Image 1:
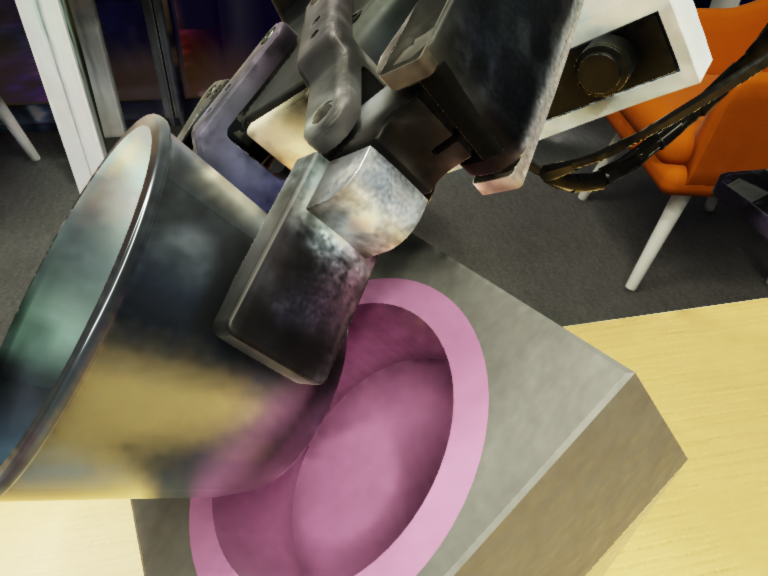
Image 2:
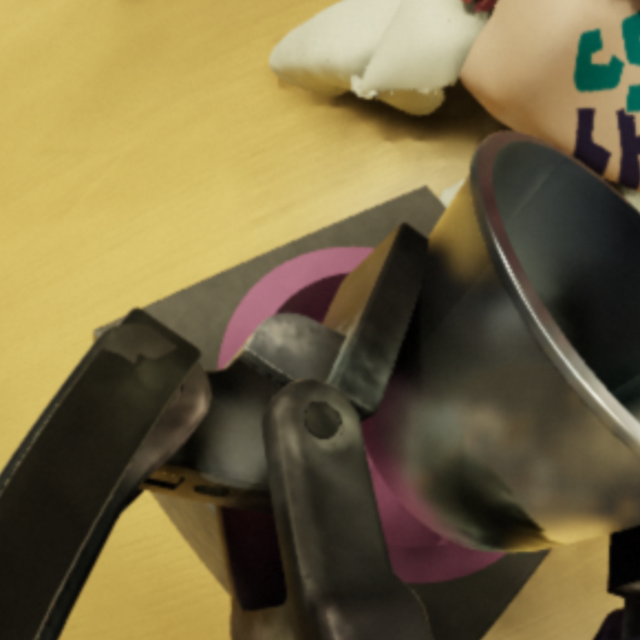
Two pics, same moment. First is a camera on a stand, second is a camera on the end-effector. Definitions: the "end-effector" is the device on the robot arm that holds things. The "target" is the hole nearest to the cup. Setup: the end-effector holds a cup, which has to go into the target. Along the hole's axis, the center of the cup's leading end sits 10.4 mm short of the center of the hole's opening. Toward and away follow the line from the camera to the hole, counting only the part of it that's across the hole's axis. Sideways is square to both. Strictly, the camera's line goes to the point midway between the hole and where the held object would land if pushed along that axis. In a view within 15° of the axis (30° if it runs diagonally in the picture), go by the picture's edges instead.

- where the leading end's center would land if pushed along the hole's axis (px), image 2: [440, 449]
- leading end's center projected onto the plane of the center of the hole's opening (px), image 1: [303, 390]
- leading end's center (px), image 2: [461, 433]
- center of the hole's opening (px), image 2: [403, 397]
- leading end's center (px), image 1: [276, 372]
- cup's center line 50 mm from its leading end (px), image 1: [68, 296]
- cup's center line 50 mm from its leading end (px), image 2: [637, 303]
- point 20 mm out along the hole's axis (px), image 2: [442, 359]
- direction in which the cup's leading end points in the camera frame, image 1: [0.71, 0.39, 0.58]
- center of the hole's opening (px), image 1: [321, 429]
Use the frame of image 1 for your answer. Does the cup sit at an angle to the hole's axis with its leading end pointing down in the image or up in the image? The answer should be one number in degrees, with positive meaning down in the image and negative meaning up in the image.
-12
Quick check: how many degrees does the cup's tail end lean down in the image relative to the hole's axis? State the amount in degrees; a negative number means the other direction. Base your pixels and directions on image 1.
12
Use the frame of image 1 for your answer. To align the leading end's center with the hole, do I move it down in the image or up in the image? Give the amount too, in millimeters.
down, 5.4 mm
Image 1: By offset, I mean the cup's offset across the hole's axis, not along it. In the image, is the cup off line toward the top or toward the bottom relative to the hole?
Toward the top
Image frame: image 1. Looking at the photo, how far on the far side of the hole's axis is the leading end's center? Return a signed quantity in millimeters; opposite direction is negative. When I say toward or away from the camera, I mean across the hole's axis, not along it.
13.8
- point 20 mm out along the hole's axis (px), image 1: [264, 392]
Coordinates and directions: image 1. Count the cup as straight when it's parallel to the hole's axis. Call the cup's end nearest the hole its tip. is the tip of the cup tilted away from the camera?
no
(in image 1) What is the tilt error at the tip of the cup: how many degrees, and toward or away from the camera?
6° toward the camera
